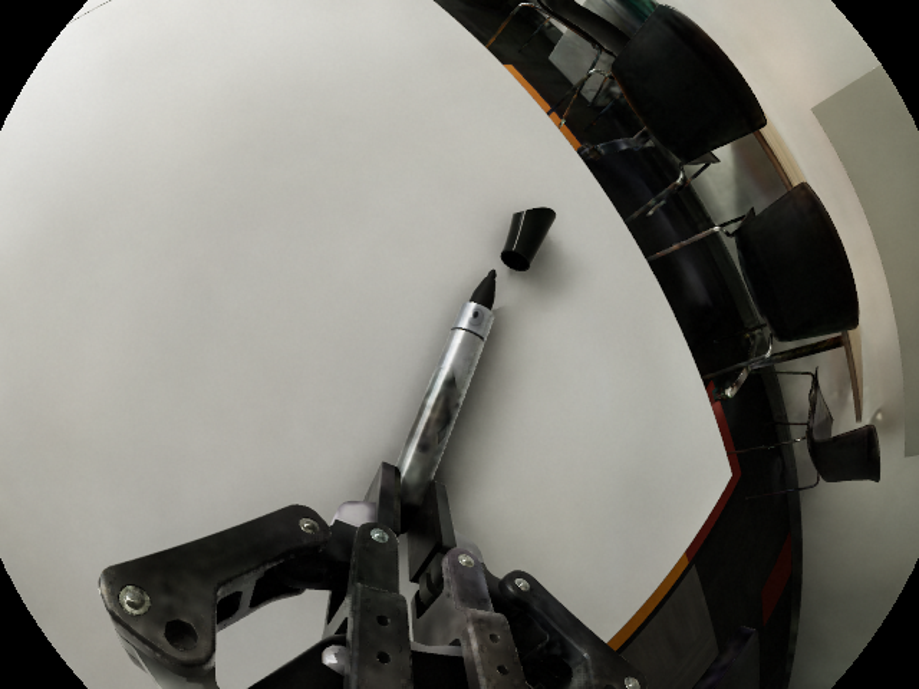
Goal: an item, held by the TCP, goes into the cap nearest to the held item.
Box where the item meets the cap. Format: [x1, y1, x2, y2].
[430, 170, 580, 320]
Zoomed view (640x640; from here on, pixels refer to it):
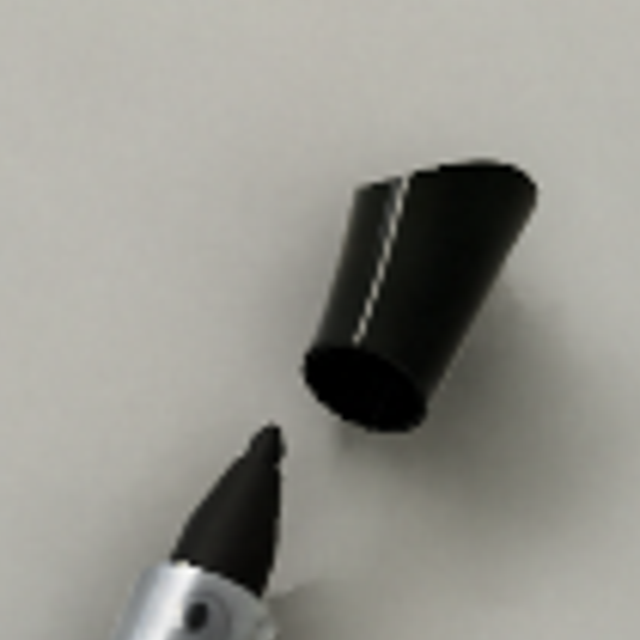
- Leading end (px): [275, 424]
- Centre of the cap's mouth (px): [364, 387]
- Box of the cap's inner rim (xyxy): [310, 346, 420, 427]
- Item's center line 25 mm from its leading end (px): [200, 615]
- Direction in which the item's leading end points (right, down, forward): [0.35, -0.88, 0.33]
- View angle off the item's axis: 57°
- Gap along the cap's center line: 11.2 mm
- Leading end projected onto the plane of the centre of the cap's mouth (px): [313, 352]

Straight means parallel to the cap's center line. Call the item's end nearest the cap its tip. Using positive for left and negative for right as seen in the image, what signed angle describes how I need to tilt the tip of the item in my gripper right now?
-5°
